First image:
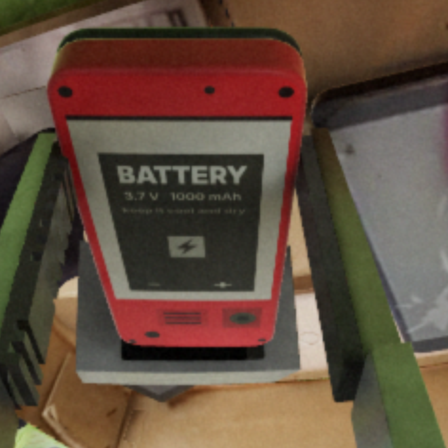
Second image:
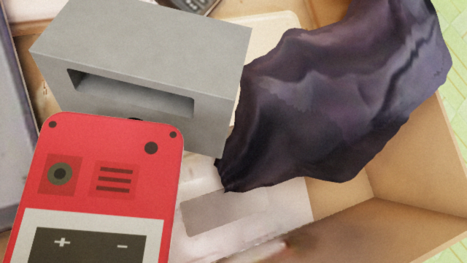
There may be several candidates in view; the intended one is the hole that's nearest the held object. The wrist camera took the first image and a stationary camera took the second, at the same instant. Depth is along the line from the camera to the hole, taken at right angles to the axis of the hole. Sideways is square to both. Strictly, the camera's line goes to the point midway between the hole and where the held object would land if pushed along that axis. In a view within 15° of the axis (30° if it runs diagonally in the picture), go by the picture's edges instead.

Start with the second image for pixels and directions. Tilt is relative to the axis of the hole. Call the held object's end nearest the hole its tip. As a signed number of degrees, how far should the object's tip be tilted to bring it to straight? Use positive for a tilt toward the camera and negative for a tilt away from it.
-11°
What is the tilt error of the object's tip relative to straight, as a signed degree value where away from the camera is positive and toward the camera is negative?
-11°
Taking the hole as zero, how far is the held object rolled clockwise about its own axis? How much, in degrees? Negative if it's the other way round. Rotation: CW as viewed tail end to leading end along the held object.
3
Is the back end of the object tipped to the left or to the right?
right
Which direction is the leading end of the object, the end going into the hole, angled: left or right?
left
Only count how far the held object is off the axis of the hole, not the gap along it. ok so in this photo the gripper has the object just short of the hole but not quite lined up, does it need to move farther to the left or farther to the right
farther to the left
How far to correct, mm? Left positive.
1 mm
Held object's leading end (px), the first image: (196, 330)
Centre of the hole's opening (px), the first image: (193, 341)
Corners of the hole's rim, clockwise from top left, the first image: (120, 321), (262, 321), (265, 359), (120, 360)
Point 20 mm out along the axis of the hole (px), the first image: (200, 330)
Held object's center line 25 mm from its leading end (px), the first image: (193, 292)
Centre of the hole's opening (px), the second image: (132, 94)
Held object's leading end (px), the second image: (121, 122)
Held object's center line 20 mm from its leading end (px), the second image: (109, 178)
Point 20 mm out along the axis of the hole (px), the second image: (111, 139)
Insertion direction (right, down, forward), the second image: [0.18, -0.81, 0.55]
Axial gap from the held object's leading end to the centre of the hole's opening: 12 mm
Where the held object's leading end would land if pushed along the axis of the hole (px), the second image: (133, 97)
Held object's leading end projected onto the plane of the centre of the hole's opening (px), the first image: (192, 336)
